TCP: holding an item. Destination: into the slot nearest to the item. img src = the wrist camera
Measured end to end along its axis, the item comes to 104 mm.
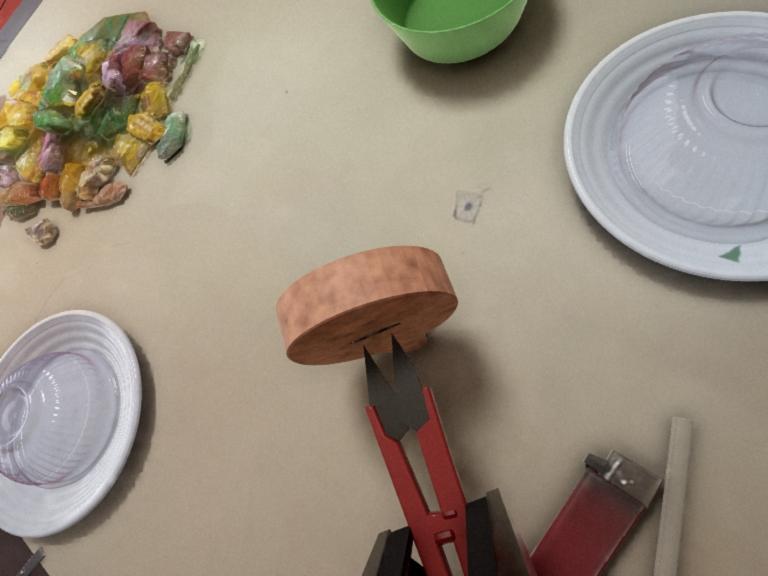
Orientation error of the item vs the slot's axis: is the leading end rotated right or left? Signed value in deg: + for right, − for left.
-1
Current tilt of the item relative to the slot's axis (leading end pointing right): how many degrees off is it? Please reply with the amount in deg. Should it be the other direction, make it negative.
-1
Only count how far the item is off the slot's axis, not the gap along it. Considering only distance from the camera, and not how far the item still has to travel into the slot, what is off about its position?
It is too close to the camera
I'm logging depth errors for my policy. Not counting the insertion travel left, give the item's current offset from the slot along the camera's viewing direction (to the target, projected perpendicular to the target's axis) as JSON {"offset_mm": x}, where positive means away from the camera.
{"offset_mm": -2.6}
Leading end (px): [377, 338]
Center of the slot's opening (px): [375, 333]
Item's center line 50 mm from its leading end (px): [423, 474]
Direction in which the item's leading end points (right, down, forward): [-0.32, -0.88, 0.34]
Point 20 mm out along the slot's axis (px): [391, 383]
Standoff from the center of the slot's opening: 3.0 mm
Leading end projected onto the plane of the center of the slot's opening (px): [375, 331]
